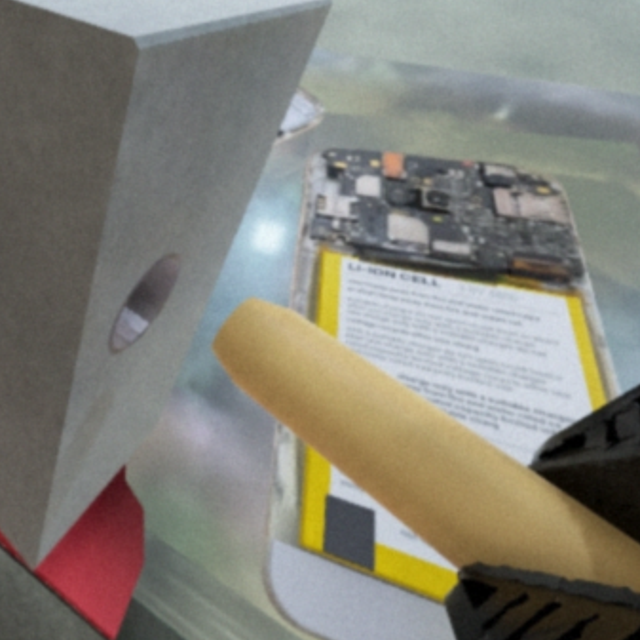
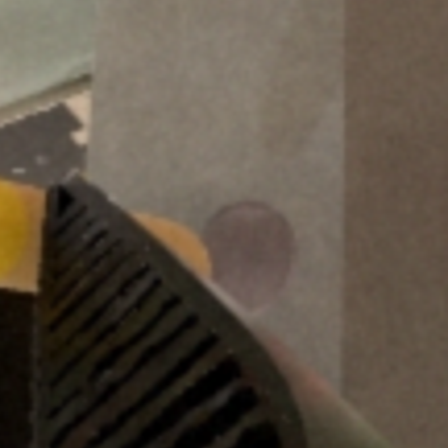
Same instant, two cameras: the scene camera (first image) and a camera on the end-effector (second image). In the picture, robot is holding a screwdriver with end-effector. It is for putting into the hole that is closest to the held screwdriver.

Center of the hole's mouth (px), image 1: [146, 304]
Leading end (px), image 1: [233, 324]
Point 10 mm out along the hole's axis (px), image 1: [201, 341]
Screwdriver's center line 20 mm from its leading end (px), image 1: [375, 430]
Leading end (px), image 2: [180, 267]
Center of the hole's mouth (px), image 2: [244, 258]
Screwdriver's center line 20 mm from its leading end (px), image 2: [114, 255]
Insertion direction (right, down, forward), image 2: [0.66, 0.23, 0.72]
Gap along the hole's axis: 12.2 mm
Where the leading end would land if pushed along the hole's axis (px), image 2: [223, 275]
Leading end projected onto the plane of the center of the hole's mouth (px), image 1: [163, 280]
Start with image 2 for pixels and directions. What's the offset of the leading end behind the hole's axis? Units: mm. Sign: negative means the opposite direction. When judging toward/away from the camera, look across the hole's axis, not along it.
3.5
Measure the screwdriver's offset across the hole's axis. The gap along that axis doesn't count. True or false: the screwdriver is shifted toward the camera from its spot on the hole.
False
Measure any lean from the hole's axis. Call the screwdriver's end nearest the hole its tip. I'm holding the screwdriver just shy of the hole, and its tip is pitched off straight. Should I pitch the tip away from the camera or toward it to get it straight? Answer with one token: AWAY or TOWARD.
TOWARD
